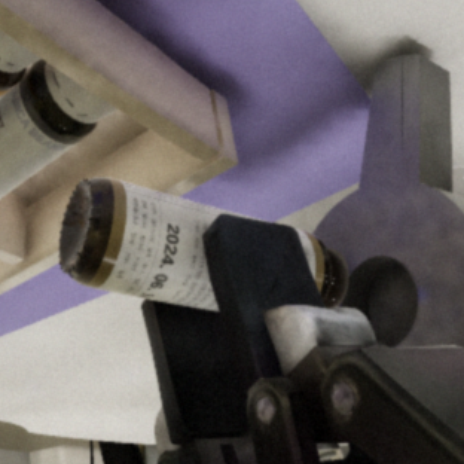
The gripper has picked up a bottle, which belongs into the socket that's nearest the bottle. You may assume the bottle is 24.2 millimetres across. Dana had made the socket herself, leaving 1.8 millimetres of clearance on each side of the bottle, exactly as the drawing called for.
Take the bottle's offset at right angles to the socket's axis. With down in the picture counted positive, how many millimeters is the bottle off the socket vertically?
-5 mm
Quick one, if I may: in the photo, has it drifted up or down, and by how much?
Up, 5 mm
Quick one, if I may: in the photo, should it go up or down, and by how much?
Down, 5 mm
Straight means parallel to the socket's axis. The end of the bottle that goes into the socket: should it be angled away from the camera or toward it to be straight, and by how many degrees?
Away from the camera, 5.3°
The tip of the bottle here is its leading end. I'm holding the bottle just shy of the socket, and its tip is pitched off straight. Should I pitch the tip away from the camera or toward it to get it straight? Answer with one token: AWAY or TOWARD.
AWAY
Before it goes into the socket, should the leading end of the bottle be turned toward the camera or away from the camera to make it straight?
away
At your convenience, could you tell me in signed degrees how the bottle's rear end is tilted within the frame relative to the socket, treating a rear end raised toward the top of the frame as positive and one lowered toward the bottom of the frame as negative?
+2.0°
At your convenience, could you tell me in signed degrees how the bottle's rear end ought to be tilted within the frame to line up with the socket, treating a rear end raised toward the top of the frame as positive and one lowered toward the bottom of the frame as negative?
-2.0°
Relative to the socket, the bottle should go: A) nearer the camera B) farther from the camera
A
